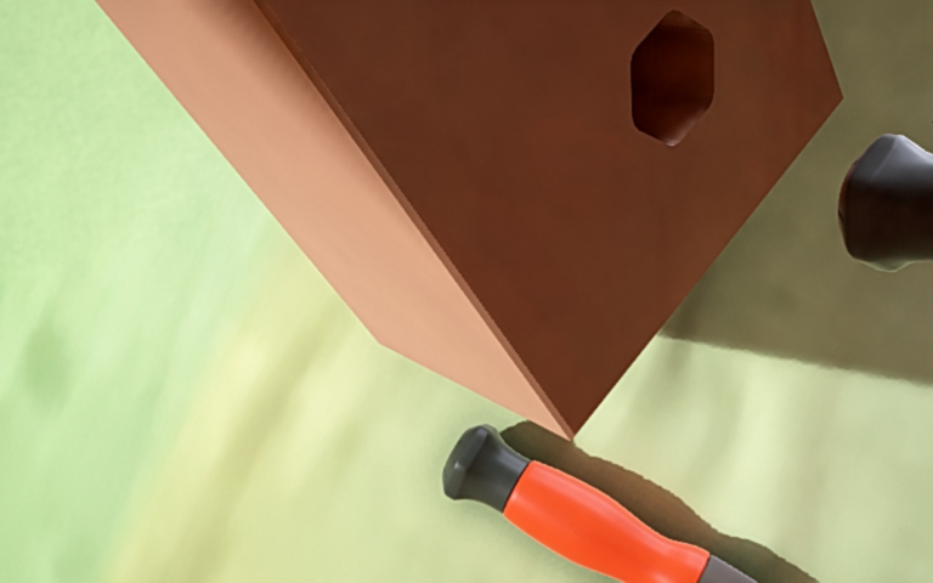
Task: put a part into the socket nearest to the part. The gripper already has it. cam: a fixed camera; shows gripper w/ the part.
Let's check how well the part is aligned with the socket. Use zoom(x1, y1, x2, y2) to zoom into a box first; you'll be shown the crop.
zoom(403, 0, 933, 530)
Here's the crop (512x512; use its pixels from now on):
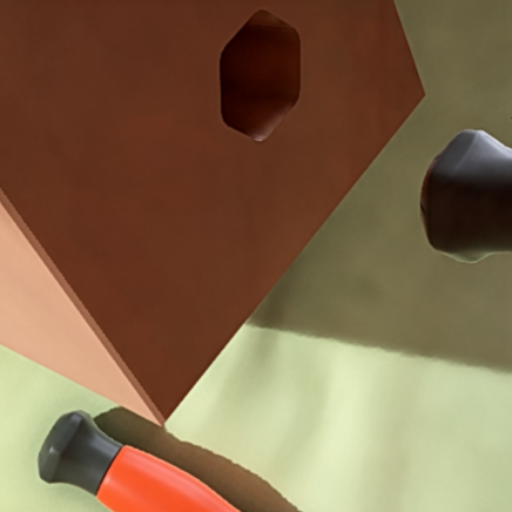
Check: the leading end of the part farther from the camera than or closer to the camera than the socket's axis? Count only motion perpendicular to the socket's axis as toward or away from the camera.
Farther
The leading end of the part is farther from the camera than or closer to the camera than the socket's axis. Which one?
Farther
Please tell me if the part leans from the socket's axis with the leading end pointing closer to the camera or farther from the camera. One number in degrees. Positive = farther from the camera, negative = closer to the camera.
-2.3
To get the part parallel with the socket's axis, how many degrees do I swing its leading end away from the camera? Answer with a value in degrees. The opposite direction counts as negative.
2.3
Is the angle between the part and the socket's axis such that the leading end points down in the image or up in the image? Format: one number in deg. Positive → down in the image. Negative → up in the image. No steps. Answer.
3.7
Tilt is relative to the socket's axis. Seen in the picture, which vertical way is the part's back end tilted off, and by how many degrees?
Up, 3.7°
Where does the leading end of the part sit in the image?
(442, 193)
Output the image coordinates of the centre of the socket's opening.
(261, 76)
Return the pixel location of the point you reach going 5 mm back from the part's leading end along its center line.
(478, 198)
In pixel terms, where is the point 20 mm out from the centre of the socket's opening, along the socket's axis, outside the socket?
(377, 92)
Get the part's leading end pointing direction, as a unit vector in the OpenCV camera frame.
[-0.66, -0.19, 0.73]
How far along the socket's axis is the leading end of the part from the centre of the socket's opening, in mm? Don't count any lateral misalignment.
28.8 mm
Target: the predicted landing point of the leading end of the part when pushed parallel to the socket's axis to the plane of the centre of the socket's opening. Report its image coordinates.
(272, 157)
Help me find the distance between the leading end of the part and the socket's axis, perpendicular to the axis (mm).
12.9 mm
